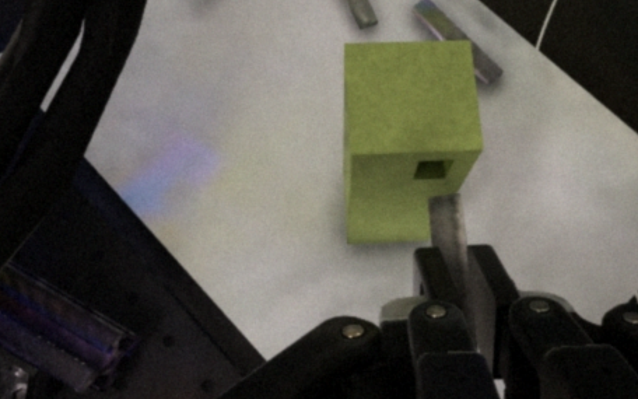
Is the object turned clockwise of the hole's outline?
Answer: No.

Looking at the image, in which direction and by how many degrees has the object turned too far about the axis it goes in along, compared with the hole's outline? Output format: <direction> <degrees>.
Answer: counterclockwise 14.5

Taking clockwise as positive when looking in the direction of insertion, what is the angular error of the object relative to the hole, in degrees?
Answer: -14.5°

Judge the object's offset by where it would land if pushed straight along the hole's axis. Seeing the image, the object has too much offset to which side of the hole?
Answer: The right

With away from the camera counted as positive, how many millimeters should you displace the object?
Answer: -3.2 mm

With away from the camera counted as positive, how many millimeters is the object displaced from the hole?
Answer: 3.2 mm

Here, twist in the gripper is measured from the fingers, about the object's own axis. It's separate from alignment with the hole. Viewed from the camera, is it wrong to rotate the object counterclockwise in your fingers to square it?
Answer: Yes

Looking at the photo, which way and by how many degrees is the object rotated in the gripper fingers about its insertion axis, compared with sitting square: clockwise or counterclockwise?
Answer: counterclockwise, 13.0°

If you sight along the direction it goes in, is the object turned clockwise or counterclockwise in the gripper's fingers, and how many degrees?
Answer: Counterclockwise, 13.0 degrees

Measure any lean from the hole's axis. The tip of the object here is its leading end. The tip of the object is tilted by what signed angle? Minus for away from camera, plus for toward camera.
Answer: -5.0°

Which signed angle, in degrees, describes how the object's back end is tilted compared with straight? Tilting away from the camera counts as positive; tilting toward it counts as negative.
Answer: -5.0°

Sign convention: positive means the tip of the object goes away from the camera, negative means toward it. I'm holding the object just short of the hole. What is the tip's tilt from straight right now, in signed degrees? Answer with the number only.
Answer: 5.0
